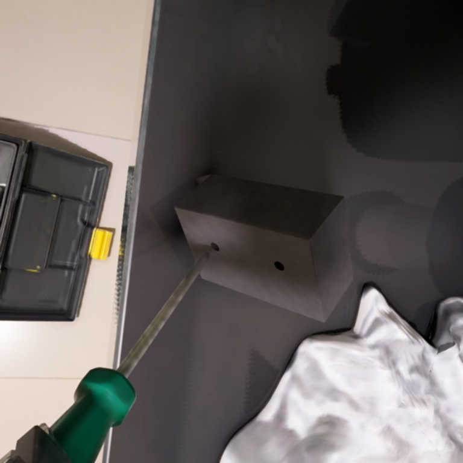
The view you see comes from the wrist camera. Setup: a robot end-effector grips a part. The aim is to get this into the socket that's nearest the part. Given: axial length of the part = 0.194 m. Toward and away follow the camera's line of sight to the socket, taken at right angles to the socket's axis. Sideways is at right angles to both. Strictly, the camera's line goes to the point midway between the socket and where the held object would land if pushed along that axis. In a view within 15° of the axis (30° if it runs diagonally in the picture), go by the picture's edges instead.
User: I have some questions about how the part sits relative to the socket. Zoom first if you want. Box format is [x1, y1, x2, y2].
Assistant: [150, 210, 250, 310]
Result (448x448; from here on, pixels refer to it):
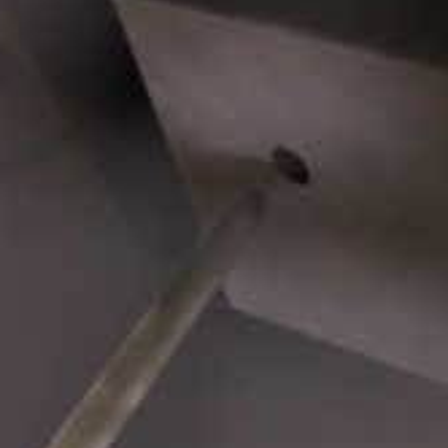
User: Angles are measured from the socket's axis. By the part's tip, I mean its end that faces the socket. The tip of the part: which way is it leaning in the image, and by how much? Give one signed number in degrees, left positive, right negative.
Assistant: 5°
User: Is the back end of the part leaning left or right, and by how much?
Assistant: Right, 5°
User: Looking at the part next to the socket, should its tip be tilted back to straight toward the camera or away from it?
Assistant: Its tip should be tilted back toward the camera.
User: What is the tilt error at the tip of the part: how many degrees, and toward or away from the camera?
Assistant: 28° away from the camera
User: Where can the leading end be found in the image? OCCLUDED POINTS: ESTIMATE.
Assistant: x=254, y=200
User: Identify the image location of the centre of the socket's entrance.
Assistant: x=290, y=166
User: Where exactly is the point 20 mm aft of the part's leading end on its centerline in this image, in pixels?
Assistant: x=196, y=283
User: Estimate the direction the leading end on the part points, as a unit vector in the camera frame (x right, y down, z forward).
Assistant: [0.27, -0.40, 0.88]
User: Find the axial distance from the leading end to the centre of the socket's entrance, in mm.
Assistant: 6.8
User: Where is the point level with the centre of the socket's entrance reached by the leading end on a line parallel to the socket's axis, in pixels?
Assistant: x=289, y=165
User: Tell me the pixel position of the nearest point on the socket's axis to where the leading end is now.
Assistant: x=255, y=201
